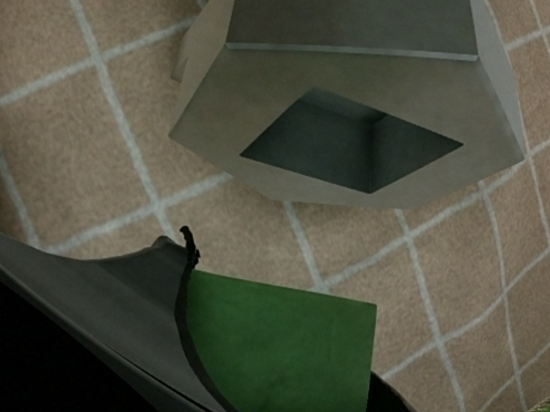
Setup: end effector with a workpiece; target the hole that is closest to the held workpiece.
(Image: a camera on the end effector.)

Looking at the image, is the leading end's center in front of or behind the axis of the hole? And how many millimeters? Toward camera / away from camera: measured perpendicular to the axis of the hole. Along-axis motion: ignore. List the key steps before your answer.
Leading end at (246, 292), hole at (346, 150)
Gap along the axis ≈ 33.5 mm
Pushed straight in, it lands at (270, 130)
Its miss has a component of 12.2 px toward the viewer
Scale that way ≈ 2.17 px/mm
Offset = 12.2 / 2.17 = 5.6 mm
So: 5.6 mm in front

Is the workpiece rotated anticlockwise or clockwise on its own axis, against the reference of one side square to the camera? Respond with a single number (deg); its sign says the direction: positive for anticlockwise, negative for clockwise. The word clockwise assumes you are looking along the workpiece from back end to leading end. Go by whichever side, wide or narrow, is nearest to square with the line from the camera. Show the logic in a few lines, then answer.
Across its leading end, its midline runs from (153, 272) to (328, 307)
Square to the camera, that would run from (153, 277) to (340, 304)
So it's rolled about 20° clockwise
So: -20

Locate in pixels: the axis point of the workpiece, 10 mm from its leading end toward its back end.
(238, 346)

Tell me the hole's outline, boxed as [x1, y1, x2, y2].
[238, 84, 466, 194]

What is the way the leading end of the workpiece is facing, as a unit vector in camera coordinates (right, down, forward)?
[0.15, -0.89, 0.44]

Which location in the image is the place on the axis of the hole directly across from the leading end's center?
(332, 307)
